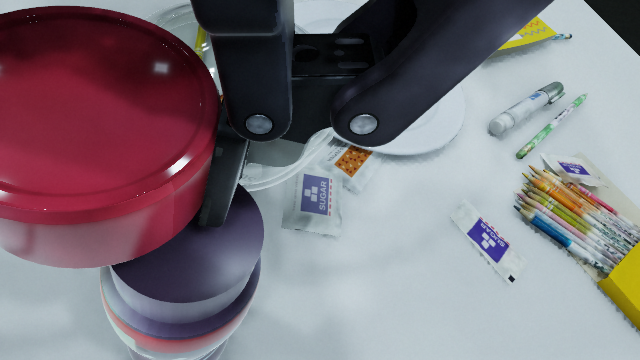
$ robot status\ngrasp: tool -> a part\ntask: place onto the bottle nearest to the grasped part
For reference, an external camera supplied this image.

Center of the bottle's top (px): [188, 227]
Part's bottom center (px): [101, 167]
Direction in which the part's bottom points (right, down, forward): [-0.32, 0.49, 0.81]
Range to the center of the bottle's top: 11.7 cm
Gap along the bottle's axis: 14.2 mm
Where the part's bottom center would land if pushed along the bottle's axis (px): [107, 197]
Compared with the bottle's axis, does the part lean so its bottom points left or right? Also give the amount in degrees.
0.1 degrees left
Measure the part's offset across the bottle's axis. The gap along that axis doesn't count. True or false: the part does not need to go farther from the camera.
True
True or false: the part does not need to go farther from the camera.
True
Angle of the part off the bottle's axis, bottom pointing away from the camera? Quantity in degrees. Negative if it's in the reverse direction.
4.6
